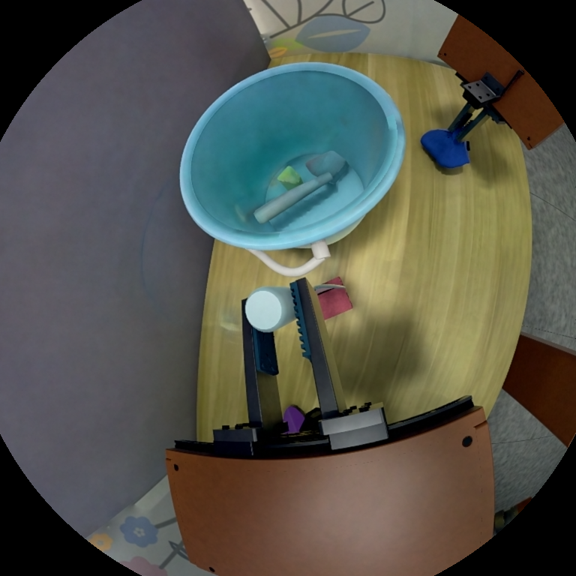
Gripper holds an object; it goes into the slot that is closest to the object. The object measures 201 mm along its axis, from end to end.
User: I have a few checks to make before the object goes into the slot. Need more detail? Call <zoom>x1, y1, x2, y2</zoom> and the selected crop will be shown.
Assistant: <zoom>280, 250, 380, 350</zoom>
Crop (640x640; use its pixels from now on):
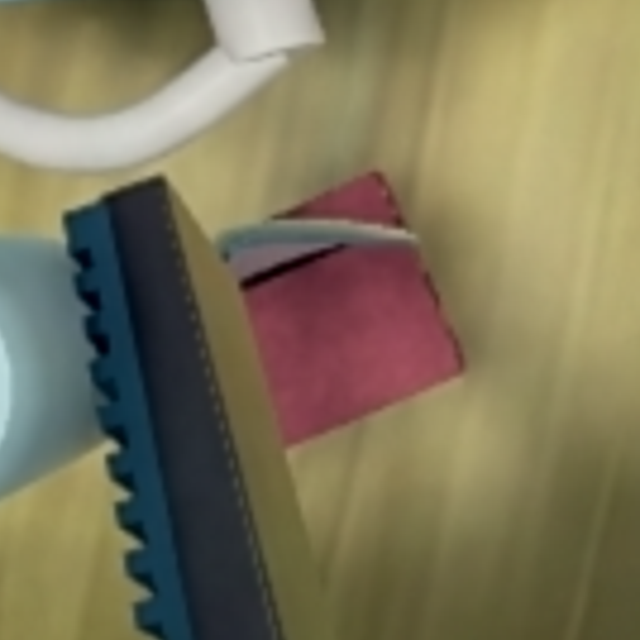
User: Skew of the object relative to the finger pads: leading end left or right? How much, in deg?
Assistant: 0°
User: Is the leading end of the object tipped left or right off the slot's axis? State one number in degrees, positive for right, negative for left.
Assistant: 0
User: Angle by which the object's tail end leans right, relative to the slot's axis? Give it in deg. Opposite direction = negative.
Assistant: 0
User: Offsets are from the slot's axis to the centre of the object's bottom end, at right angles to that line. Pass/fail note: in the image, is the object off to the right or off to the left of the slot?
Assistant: Off to the right
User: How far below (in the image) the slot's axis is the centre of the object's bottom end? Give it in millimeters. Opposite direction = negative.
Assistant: -0.7
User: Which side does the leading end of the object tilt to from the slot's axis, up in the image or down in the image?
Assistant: Down
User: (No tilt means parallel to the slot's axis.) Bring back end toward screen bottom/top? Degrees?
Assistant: Toward screen bottom, 2°
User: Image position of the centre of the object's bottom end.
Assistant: (254, 269)
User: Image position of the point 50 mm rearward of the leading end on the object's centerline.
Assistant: (213, 273)
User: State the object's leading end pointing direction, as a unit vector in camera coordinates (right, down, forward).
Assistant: [0.28, 0.00, 0.96]
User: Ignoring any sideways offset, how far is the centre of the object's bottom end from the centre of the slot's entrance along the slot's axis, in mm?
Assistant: Unclear when looking along the axis: probably 0 to 23 mm. A look from the side would settle it.
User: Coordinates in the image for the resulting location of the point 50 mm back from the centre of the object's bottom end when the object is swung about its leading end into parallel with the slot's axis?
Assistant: (213, 284)
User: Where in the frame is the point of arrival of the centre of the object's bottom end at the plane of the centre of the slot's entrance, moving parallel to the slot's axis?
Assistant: (260, 267)
